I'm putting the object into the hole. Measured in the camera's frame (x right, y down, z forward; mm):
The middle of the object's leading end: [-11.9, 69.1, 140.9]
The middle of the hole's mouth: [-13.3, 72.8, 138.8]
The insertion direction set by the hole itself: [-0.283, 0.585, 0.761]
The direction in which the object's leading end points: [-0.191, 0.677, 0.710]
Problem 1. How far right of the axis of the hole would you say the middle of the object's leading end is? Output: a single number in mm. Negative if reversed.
+1

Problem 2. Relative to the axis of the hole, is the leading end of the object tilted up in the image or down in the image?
down

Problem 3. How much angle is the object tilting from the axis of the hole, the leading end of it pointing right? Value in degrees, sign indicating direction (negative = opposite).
+5

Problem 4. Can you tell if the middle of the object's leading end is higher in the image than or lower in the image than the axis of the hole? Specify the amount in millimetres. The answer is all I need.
higher, 4 mm
